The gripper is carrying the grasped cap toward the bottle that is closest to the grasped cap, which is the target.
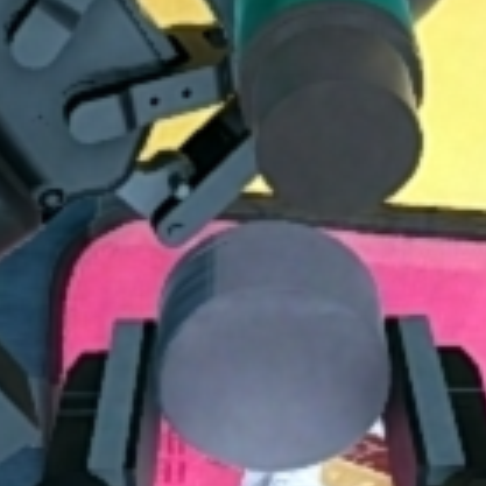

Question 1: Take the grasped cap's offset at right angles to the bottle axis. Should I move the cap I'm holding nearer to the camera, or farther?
I should move it nearer.
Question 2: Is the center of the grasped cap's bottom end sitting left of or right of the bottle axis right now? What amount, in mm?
Left, 15.5 mm
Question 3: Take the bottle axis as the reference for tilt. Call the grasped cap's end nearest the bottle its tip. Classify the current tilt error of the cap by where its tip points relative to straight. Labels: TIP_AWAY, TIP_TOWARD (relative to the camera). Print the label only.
TIP_AWAY
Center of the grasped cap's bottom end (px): (269, 313)
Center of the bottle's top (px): (338, 150)
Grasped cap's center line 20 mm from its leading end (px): (272, 388)
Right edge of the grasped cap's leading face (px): (381, 303)
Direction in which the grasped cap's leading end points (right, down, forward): [0.01, -0.51, 0.86]
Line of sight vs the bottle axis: 36.5°
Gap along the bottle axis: 27.8 mm
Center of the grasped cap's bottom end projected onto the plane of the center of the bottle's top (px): (263, 213)
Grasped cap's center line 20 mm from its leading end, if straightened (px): (274, 400)
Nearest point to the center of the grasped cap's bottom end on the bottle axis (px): (353, 248)
